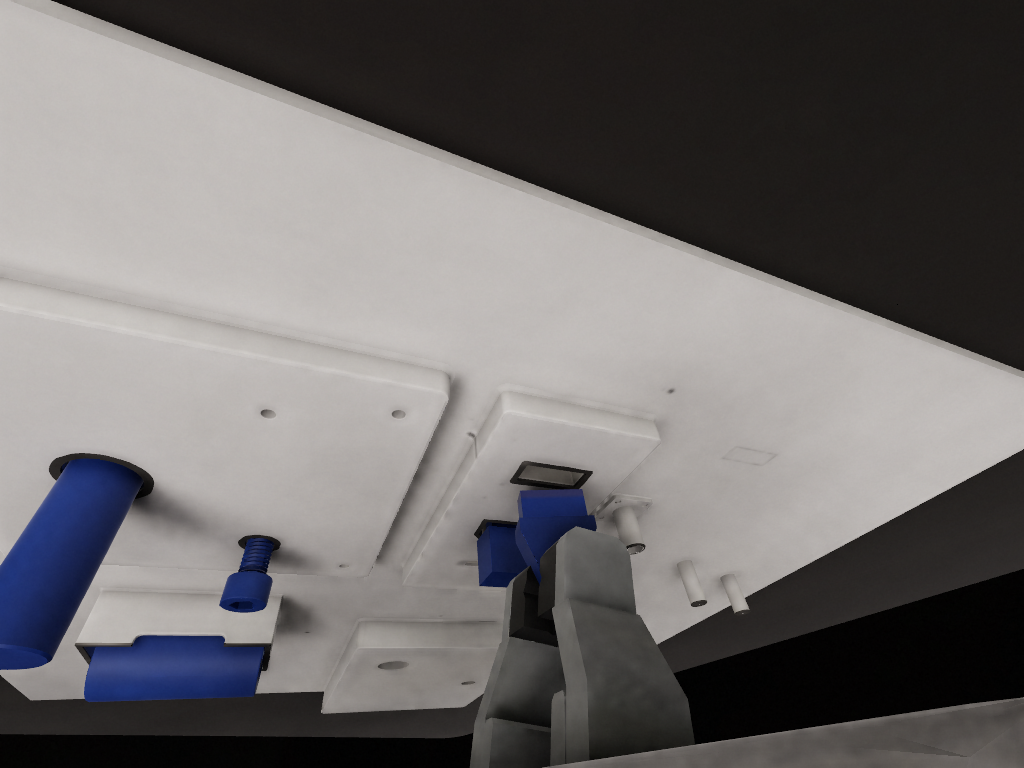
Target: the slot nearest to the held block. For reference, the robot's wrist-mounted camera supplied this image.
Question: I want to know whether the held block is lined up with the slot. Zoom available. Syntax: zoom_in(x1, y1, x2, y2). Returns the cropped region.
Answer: zoom_in(460, 400, 630, 570)
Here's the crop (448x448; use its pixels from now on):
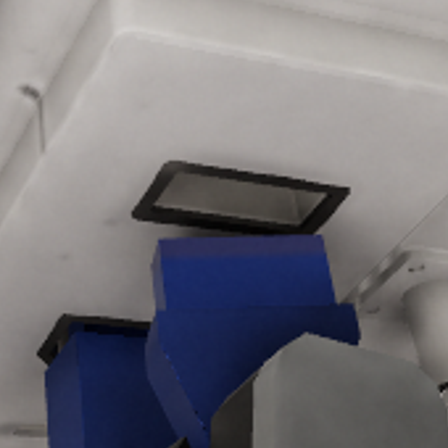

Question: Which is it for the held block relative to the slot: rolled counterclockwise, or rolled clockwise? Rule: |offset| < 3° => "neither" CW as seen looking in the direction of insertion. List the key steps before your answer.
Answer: Across its leading end, its midline runs from (154, 252) to (316, 248)
Matched to the slot, that would run from (160, 241) to (307, 259)
So it's rolled about 16° counterclockwise
So: counterclockwise

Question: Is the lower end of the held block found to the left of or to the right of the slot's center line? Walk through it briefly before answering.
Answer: Leading end at (236, 250), slot at (242, 203)
Gap along the axis ≈ 6.7 mm
Pushed straight in, it lands at (226, 200)
Its miss has a component of 14.3 px left
Scale that way ≈ 8.54 px/mm
Offset = 14.3 / 8.54 = 1.7 mm
So: left

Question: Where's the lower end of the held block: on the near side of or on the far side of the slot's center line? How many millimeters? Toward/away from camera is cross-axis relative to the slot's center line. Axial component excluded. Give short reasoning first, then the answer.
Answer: Leading end at (236, 250), slot at (242, 203)
Gap along the axis ≈ 6.7 mm
Pushed straight in, it lands at (226, 200)
Its miss has a component of 5.7 px to the near side
Scale that way ≈ 4.58 px/mm
Offset = 5.7 / 4.58 = 1.2 mm
So: near side, 1.2 mm

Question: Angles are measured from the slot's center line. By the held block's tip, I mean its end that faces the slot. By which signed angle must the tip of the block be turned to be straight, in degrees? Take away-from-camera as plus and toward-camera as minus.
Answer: +3°

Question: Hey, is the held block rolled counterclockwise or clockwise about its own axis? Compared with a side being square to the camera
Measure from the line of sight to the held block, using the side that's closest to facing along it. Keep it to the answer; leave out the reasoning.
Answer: clockwise
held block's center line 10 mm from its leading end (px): (249, 335)
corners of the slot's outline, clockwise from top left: (177, 171), (334, 194), (300, 232), (148, 212)
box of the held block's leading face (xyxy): [150, 234, 322, 266]
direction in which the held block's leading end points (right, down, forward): [-0.09, -0.76, 0.64]
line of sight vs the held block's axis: 64°
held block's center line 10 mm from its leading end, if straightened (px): (251, 332)
